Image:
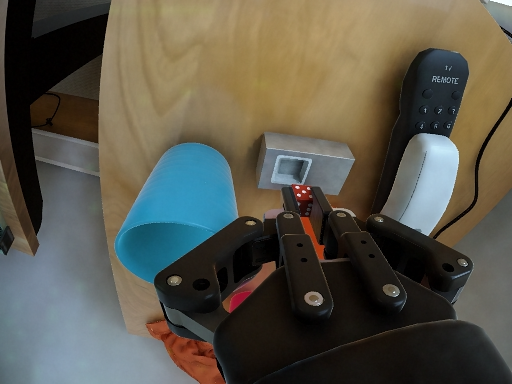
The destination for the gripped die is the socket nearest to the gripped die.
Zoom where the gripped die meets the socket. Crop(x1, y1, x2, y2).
crop(250, 120, 350, 220)
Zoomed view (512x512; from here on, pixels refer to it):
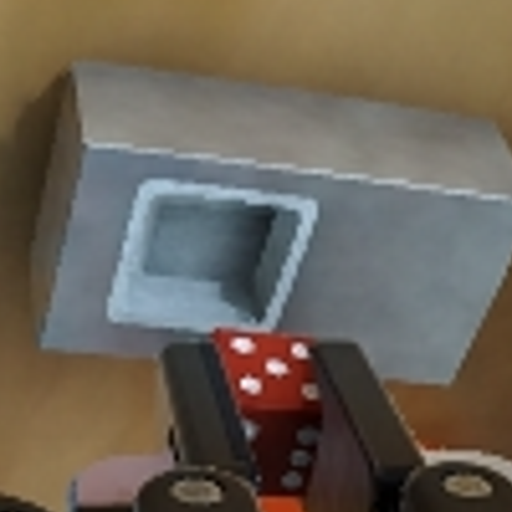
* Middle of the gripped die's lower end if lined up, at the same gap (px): (231, 349)

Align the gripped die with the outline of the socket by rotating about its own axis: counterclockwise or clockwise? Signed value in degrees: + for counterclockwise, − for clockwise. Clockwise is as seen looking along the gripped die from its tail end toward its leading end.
-2
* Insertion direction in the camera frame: [-0.05, -0.69, 0.72]

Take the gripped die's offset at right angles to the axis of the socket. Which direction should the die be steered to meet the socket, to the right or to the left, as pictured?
It should be steered to the left.

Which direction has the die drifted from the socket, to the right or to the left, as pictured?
It has drifted to the right.
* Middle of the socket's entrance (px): (210, 262)
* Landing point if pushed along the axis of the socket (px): (233, 287)
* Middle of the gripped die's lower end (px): (255, 374)

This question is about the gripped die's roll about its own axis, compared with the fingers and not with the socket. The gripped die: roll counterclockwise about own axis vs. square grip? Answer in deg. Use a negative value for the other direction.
-7
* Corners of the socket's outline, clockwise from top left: (152, 191), (305, 209), (262, 326), (119, 312)

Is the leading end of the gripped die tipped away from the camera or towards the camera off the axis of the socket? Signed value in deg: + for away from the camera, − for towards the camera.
4
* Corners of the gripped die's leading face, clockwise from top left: (210, 322), (325, 335), (296, 423), (186, 413)

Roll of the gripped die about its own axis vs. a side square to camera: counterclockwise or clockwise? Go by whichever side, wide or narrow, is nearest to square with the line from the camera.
Clockwise
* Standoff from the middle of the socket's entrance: 18 mm

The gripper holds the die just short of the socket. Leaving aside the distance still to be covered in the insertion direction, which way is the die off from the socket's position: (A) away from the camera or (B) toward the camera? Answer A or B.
A

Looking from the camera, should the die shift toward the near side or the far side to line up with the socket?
Near side
